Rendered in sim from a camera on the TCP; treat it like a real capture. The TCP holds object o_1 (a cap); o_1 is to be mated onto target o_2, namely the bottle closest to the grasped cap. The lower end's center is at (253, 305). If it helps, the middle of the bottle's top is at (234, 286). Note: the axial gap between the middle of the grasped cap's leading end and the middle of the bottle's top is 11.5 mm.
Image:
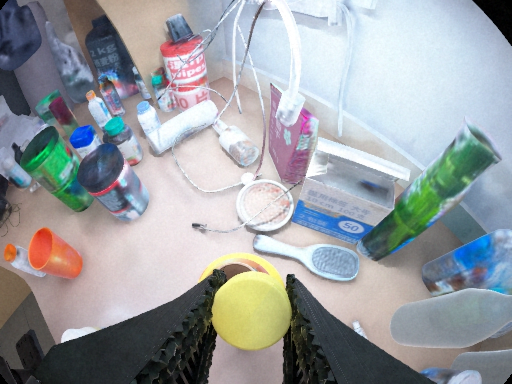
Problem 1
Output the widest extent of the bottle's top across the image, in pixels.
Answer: 51 px
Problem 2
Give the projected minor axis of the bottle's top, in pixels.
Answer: 48 px
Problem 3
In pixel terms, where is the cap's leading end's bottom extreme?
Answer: (253, 337)
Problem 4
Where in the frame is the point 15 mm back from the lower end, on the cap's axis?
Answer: (250, 314)
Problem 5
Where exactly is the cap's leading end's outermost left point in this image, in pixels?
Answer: (218, 303)
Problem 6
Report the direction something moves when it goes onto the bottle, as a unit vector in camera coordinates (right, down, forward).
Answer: [-0.01, 0.53, 0.85]
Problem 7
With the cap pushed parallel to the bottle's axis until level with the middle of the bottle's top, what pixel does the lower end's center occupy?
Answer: (253, 306)
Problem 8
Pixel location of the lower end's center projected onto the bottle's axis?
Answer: (232, 283)
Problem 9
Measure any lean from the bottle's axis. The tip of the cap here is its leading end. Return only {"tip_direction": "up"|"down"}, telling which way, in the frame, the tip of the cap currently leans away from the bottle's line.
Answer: {"tip_direction": "up"}
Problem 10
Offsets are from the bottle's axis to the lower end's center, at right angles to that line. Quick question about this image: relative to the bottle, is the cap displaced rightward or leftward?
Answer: It's displaced rightward.
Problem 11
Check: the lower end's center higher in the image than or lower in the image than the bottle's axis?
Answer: Lower
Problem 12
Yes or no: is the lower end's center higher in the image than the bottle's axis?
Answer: No
